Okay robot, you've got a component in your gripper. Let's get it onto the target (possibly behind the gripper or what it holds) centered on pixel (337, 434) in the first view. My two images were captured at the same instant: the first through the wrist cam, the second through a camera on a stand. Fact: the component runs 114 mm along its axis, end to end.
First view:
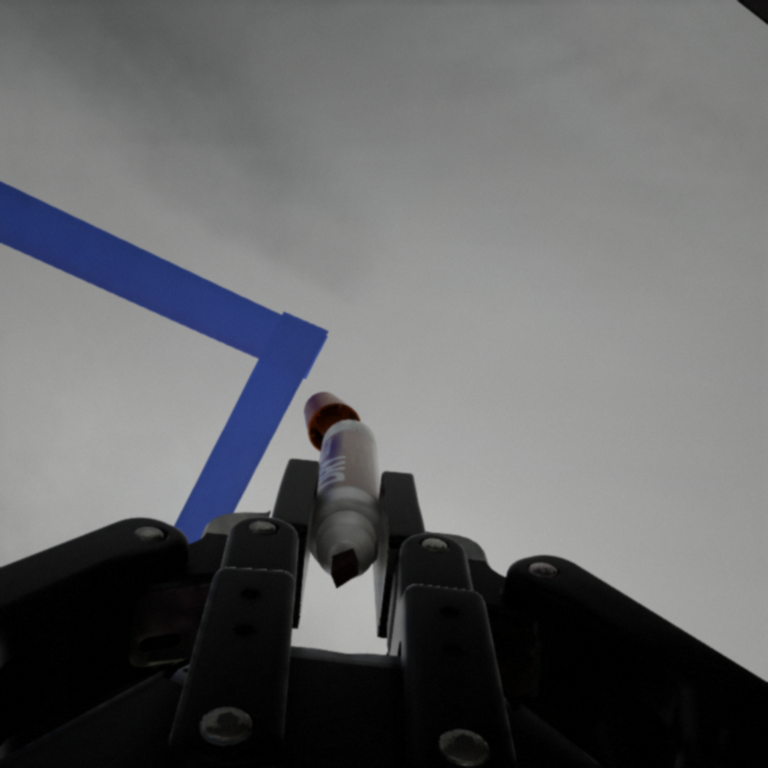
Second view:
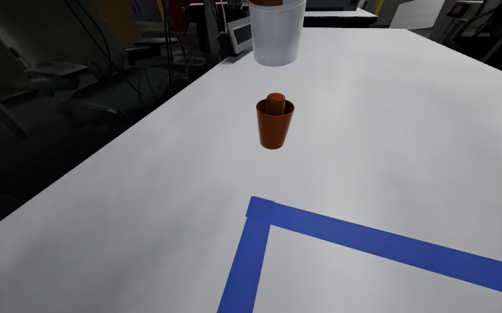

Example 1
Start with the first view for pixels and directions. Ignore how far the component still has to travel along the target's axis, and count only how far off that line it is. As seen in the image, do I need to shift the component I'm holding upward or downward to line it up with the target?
downward
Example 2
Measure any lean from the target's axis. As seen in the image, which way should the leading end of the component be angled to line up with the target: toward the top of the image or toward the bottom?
top
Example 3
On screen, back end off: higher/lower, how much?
Higher, 8°
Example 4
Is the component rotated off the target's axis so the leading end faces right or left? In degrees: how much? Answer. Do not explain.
Right, 12°
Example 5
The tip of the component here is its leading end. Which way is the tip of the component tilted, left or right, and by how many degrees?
Right, 12 degrees
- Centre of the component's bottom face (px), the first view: (349, 446)
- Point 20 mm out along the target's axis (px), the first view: (350, 453)
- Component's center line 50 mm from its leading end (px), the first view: (347, 486)
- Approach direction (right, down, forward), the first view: [-0.25, -0.26, 0.93]
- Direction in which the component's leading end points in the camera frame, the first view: [-0.03, -0.14, 0.99]
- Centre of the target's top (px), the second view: (276, 96)
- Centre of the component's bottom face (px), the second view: (275, 54)
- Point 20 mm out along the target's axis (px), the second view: (280, 45)
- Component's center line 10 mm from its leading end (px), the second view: (276, 23)
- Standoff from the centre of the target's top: 17.2 mm
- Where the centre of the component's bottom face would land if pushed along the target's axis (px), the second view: (272, 96)
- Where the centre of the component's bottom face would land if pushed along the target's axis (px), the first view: (338, 429)
